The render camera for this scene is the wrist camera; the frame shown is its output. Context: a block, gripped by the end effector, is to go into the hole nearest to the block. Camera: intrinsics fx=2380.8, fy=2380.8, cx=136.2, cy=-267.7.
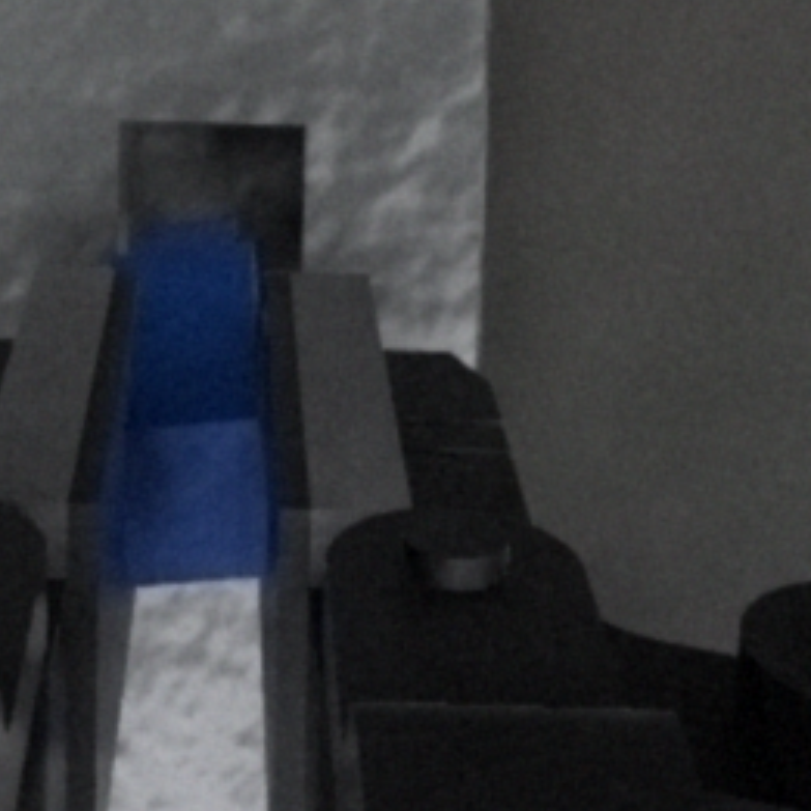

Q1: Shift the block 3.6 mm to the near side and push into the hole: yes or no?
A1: No. Roll the block 7° clockwise, as seen from its back end. Then make that move, and push it straight in.

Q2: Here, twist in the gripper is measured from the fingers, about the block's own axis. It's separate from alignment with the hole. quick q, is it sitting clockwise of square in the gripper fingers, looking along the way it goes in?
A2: no
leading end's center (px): [202, 348]
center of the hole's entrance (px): [209, 294]
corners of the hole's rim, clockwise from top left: [118, 119], [306, 125], [298, 467], [114, 460]
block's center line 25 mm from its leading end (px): [193, 500]
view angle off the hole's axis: 20°
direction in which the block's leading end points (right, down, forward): [0.05, -0.10, 0.99]

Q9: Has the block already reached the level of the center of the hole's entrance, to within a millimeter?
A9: yes
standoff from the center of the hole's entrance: 0.6 mm
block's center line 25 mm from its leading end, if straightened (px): [186, 504]
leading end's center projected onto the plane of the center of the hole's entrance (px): [202, 345]
